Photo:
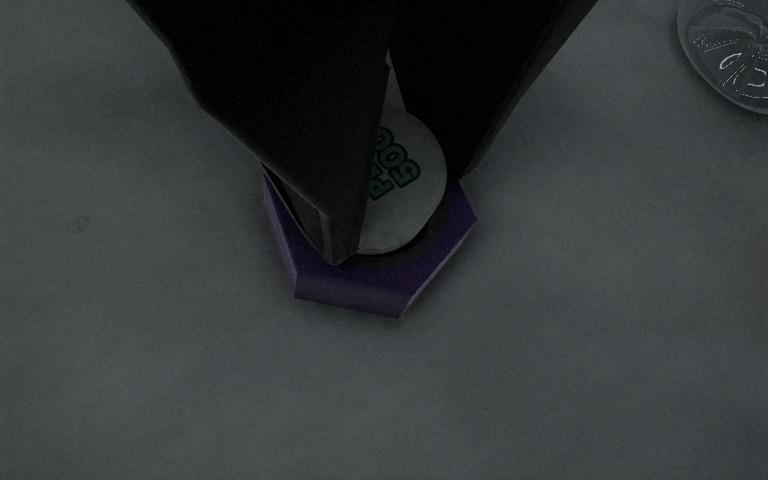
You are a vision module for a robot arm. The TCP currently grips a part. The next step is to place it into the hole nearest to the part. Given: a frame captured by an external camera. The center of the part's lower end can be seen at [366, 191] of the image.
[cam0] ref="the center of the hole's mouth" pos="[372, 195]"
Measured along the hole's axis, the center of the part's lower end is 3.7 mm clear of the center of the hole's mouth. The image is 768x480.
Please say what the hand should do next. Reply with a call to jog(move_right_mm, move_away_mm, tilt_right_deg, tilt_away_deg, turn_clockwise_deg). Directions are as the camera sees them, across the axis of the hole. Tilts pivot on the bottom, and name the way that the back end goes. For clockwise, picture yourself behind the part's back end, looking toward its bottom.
jog(1.6, 1.4, -5, 4, 0)
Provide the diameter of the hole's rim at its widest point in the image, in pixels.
133
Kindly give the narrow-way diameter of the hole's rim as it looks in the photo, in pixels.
116
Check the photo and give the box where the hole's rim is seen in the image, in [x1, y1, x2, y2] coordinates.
[305, 139, 436, 257]
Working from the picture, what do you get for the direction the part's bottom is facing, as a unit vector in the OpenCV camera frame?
[-0.22, 0.32, 0.92]
